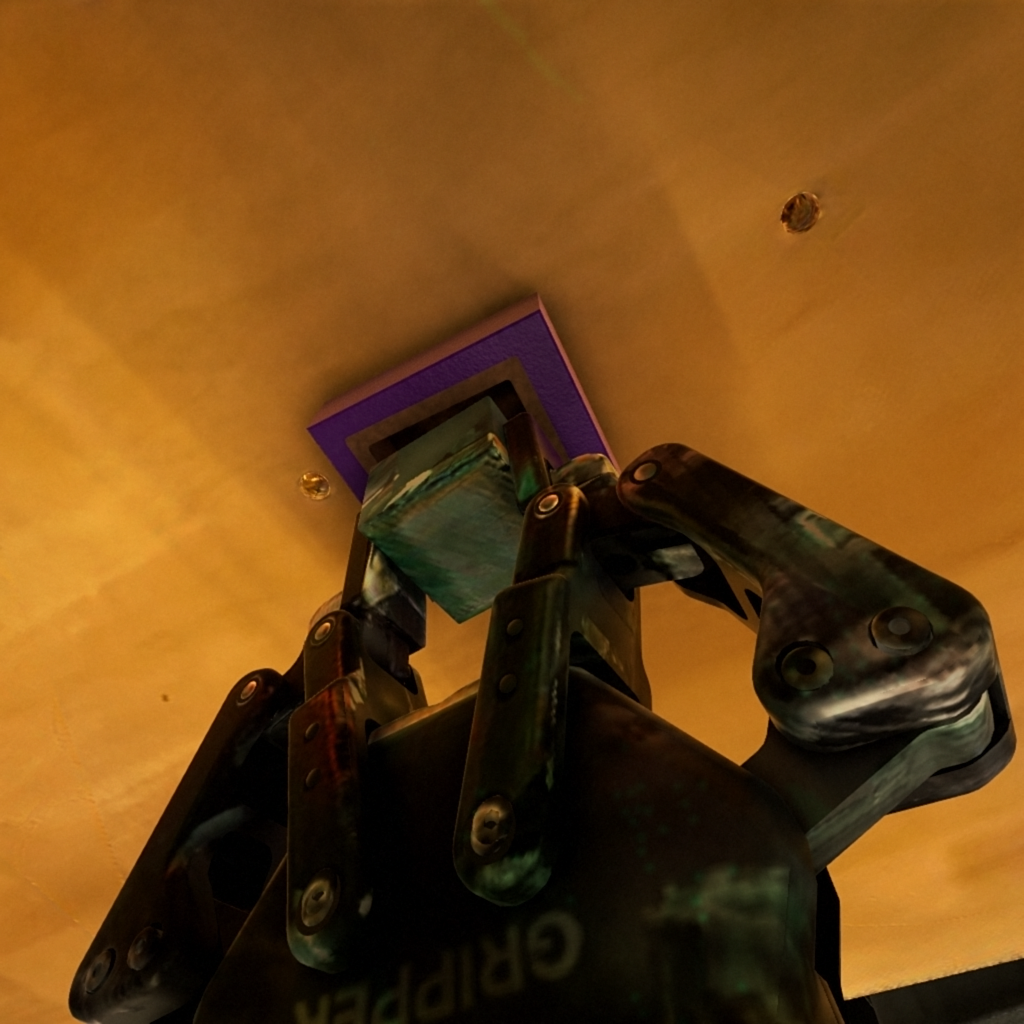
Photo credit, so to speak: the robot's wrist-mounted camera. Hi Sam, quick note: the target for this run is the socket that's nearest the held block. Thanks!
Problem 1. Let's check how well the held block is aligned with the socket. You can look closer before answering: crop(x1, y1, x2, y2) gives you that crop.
crop(250, 180, 670, 600)
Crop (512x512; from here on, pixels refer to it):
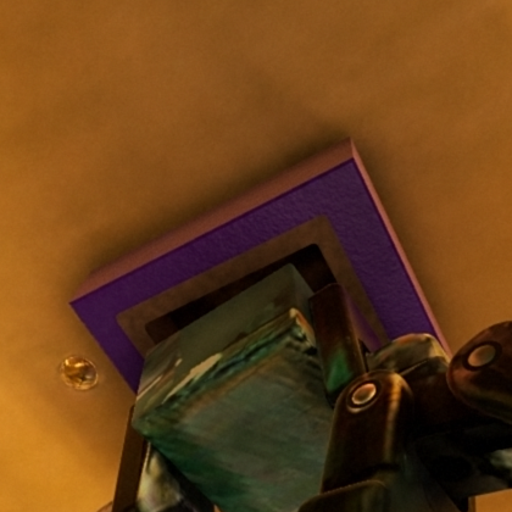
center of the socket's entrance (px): (276, 367)
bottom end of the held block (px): (269, 370)
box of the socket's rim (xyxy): [142, 240, 403, 474]
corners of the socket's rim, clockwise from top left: (142, 325), (315, 240), (403, 407), (244, 474)
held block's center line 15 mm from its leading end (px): (271, 409)
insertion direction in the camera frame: [0.00, -0.51, 0.86]
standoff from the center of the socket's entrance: 5 mm
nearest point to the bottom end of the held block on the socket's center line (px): (275, 378)
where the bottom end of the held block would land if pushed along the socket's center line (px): (270, 359)
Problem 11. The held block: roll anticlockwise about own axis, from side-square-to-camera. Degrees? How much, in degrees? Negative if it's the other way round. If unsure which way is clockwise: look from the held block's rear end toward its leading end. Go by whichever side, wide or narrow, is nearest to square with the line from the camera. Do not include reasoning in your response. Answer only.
32
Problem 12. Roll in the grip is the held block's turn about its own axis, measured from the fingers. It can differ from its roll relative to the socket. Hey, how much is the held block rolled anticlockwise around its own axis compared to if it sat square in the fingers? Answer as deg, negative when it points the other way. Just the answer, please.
1
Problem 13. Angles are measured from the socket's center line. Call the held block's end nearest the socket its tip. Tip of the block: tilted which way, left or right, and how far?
5° to the left
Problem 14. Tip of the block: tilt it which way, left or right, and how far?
5° to the right
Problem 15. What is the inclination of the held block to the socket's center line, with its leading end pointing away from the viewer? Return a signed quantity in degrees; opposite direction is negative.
-5
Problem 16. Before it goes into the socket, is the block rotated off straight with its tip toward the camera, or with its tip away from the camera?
It's rotated with its tip toward the camera.
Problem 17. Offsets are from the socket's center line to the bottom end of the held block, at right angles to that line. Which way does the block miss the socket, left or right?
left
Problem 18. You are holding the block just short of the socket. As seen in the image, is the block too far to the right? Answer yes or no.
No
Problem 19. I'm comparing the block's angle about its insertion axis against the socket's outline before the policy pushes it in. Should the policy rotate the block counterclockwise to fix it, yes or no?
No.
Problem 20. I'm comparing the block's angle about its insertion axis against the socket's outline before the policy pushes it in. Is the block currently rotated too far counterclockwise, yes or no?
Yes.
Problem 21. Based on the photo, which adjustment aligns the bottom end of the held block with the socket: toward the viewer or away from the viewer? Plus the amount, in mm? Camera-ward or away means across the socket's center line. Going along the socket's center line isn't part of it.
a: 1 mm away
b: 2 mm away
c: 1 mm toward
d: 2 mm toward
b
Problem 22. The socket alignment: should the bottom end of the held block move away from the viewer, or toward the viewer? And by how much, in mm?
away, 2 mm
